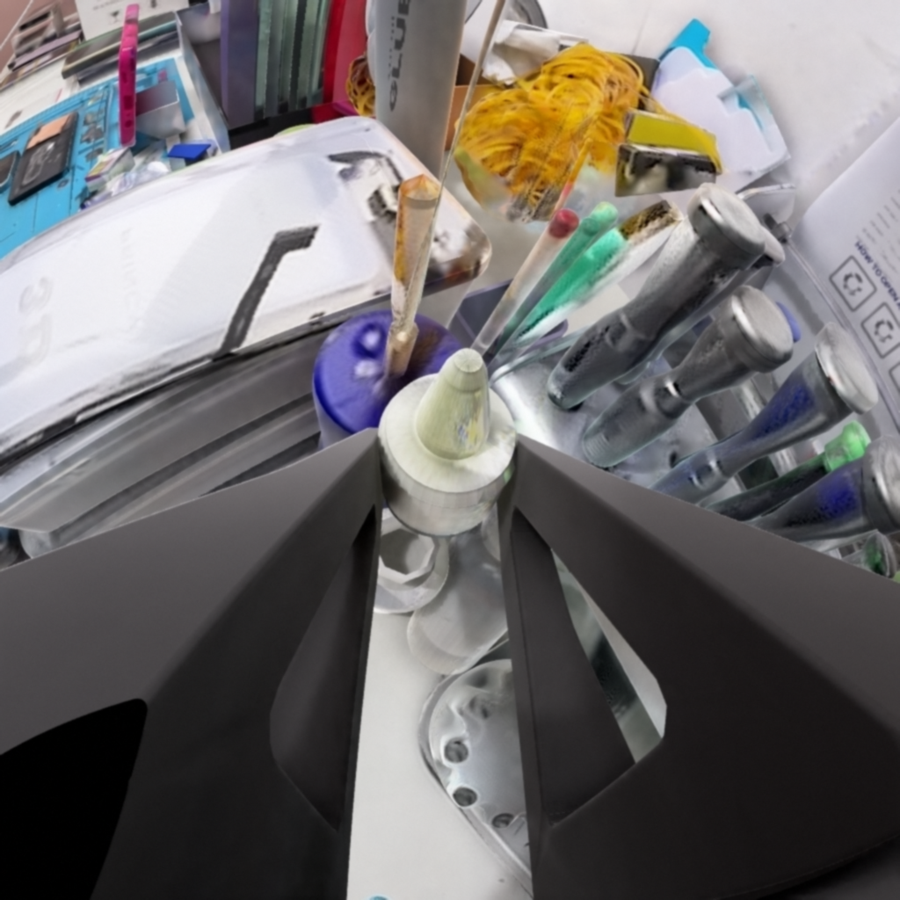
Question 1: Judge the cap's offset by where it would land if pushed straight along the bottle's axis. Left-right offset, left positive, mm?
-3.4 mm
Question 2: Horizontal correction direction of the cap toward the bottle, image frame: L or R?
L
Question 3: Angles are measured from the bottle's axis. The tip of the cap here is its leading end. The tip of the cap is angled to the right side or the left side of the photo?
It is angled to the right side.
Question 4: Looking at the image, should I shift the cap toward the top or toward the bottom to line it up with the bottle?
Shift it toward the bottom of the image.
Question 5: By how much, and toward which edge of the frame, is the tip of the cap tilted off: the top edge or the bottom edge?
7° toward the bottom edge
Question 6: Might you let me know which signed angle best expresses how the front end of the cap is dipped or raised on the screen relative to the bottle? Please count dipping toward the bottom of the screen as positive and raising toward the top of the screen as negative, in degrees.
+7°
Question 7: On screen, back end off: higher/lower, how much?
Higher, 7°
